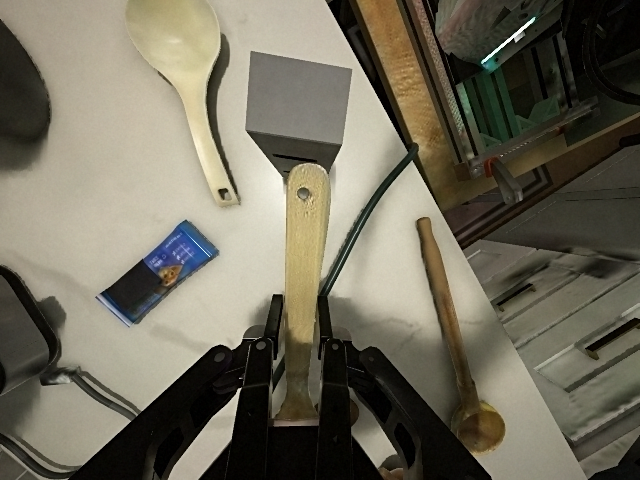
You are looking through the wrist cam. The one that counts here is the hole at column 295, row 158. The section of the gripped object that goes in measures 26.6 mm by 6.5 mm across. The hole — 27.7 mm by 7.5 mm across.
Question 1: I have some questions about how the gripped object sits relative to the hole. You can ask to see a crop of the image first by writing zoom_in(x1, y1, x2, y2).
zoom_in(200, 130, 420, 350)
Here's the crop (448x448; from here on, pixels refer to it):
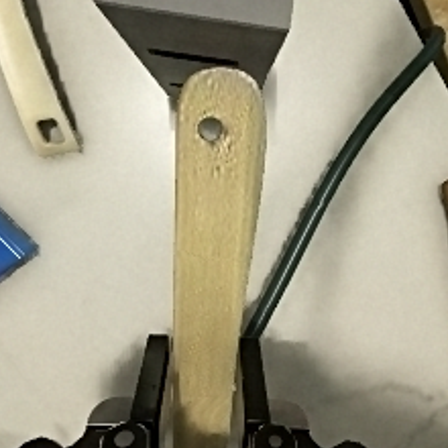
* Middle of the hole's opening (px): [193, 58]
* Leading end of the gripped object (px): [224, 67]
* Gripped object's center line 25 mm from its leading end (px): [220, 152]
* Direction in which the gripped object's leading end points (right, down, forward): [0.07, -0.96, -0.28]
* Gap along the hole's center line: 6.0 mm
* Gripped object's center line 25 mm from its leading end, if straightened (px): [214, 152]
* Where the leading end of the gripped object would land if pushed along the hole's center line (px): [226, 46]
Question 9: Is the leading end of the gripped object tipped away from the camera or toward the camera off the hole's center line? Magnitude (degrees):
8 degrees toward
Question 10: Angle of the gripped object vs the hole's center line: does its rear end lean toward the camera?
No
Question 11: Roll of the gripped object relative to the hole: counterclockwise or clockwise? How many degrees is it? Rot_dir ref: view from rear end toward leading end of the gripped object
2 degrees clockwise
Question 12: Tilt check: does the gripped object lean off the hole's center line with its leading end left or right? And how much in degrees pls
4 degrees left
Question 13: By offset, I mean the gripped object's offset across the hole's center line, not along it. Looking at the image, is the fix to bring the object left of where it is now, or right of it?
The fix is to bring it left.
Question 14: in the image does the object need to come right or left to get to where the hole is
left
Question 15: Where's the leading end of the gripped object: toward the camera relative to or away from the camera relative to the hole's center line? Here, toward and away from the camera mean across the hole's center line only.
Toward
